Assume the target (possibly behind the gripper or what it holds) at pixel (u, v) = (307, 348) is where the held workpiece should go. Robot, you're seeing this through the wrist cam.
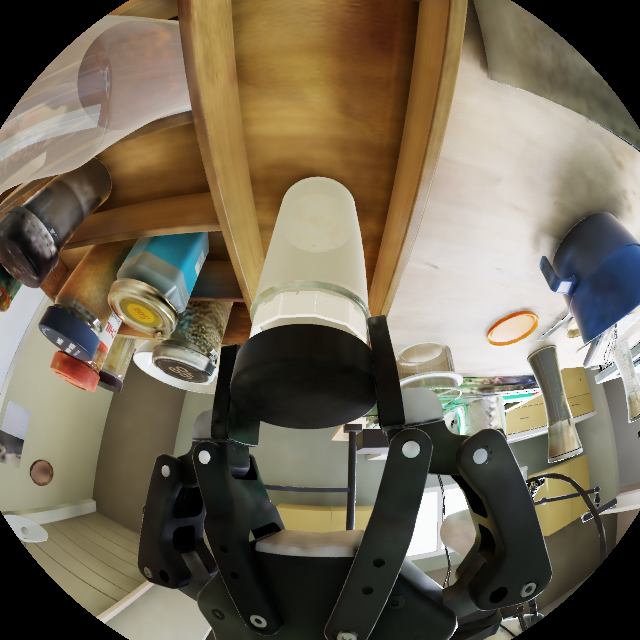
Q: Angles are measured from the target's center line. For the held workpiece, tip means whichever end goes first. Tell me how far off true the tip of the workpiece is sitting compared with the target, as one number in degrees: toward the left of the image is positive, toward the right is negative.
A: 2°
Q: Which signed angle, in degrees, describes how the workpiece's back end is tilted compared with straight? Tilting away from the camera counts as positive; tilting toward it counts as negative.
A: -12°
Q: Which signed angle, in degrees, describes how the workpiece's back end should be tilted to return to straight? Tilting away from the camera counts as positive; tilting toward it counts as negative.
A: +12°
